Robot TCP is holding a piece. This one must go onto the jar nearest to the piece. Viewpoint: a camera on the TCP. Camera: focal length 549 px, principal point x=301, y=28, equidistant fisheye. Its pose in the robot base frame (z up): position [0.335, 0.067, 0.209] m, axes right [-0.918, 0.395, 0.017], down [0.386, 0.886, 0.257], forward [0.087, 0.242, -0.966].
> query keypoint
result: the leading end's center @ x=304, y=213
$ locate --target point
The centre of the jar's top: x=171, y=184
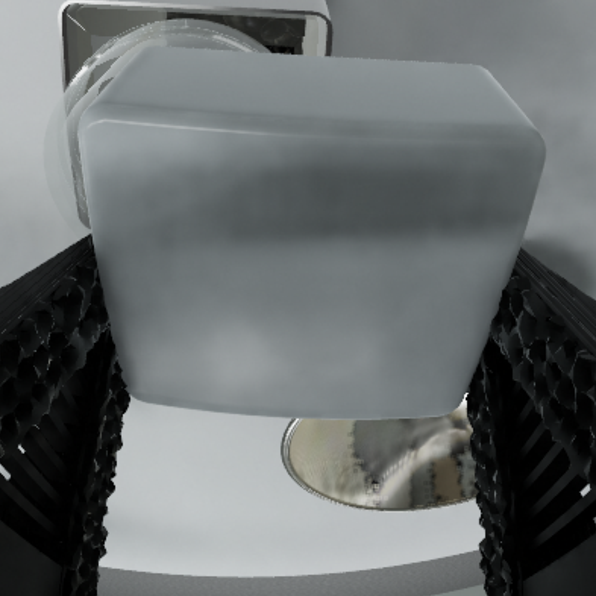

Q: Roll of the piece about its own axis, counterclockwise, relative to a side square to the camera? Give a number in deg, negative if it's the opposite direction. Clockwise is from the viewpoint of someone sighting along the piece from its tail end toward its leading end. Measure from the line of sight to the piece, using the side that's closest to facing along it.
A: -2.8
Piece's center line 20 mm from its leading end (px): x=303, y=290

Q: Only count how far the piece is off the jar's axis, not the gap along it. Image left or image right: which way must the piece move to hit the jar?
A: Image left

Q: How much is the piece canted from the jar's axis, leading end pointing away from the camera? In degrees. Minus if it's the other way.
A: -1.4
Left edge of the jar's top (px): x=42, y=154

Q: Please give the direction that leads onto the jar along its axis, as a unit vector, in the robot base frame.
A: [0.00, 0.00, -1.00]

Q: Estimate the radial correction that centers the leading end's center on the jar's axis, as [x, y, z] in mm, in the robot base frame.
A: [21.5, -12.0, 0.0]
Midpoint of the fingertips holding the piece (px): x=302, y=249
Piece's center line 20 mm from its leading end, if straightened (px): x=306, y=288

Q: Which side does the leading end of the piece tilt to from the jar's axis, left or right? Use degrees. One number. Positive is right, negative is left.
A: 1.4

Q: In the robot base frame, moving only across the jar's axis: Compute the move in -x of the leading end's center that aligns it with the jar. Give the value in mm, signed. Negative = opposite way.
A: -21
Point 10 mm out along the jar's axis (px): x=160, y=213
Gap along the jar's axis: 5 mm
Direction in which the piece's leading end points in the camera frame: [0.01, -0.28, 0.96]
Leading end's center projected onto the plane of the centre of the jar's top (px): x=303, y=197
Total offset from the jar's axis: 25 mm
